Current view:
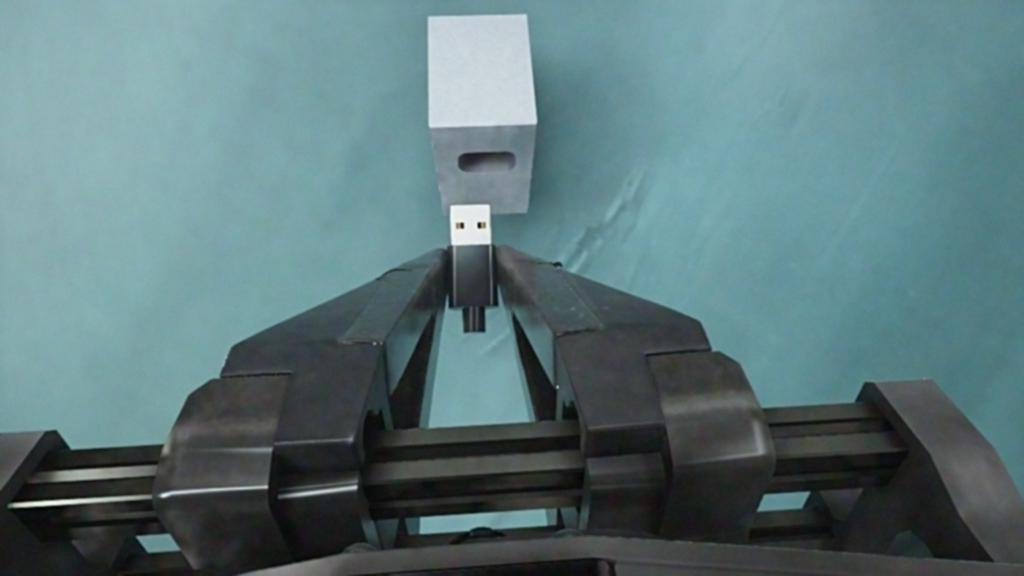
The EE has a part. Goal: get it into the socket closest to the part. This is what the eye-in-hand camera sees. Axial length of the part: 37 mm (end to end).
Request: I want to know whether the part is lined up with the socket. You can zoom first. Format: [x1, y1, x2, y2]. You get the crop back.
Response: [280, 70, 610, 400]
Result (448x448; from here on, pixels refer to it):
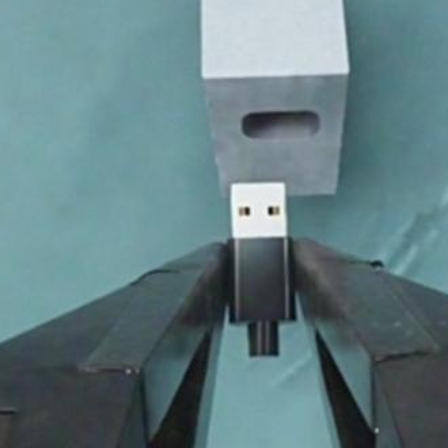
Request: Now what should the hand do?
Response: Swing the part's back end 13° toward the camera, pivoting on its leading end. Shift the part 6 mm right and 3 mm toward the camera. Then guide it straight in.
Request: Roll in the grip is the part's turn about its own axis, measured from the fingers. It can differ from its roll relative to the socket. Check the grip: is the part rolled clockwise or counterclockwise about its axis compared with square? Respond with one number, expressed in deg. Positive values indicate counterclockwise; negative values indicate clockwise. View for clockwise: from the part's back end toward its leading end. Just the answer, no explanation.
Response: -1
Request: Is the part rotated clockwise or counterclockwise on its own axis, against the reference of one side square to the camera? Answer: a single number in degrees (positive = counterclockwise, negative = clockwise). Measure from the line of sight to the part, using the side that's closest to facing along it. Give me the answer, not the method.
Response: 0
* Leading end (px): (258, 187)
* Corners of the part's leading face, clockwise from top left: (229, 184), (286, 183), (285, 189), (230, 191)
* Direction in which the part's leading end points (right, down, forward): [-0.05, -0.98, 0.18]
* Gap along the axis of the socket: 14 mm
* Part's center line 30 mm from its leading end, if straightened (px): (263, 316)
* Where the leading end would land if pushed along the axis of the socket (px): (256, 133)
